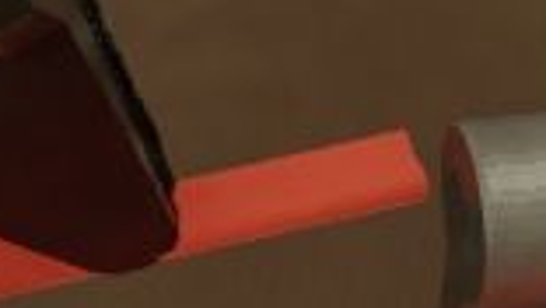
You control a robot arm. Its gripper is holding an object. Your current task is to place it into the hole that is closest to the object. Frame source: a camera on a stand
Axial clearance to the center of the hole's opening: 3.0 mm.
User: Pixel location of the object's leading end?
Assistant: (415, 164)
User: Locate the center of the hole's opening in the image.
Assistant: (461, 214)
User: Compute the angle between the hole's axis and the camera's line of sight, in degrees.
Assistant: 78°
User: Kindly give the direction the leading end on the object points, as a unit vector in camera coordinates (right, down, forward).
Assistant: [0.97, -0.22, -0.02]
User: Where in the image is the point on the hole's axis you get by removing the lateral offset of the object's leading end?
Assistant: (422, 218)
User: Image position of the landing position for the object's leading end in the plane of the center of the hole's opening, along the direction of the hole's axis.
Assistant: (453, 160)
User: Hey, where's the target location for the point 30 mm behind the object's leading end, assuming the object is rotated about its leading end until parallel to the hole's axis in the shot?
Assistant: (39, 201)
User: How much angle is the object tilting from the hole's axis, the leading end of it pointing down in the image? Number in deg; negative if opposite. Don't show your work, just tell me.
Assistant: -7
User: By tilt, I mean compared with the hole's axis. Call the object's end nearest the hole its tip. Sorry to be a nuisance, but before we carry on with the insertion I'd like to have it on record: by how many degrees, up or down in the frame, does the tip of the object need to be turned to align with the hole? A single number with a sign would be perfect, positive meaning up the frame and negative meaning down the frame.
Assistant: -7°
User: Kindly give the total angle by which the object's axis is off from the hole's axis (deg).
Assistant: 8°
